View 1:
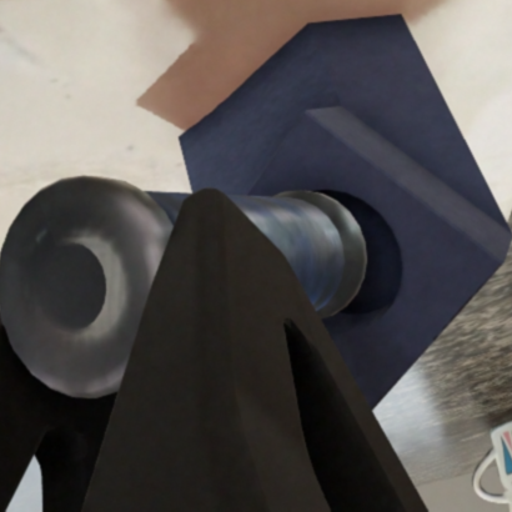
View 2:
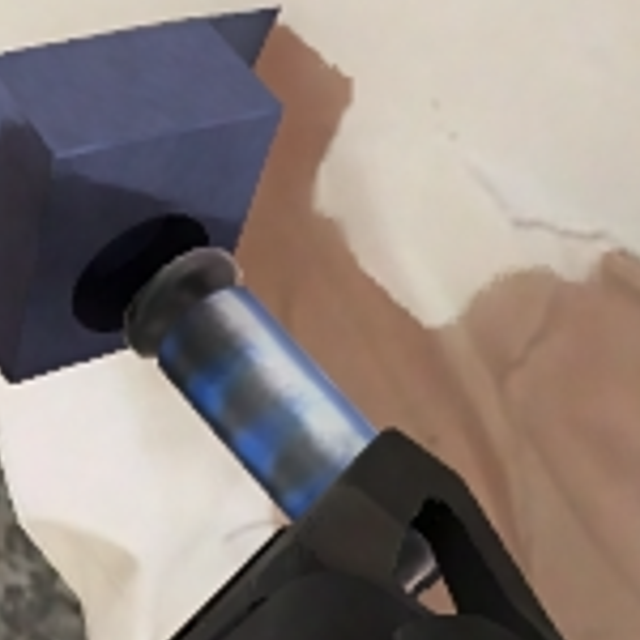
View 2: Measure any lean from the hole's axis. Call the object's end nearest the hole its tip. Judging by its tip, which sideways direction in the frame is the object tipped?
Left

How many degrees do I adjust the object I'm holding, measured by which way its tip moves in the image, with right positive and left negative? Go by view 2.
4°

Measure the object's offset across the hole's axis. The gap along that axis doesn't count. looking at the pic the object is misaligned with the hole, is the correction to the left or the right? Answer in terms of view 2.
to the left

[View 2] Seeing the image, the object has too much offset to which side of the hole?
The right

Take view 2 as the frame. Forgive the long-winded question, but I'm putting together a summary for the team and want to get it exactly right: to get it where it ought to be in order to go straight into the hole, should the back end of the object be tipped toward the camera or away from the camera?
Toward

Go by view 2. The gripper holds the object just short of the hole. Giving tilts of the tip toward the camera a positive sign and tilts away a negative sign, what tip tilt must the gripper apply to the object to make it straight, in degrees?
-9°

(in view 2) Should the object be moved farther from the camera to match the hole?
No
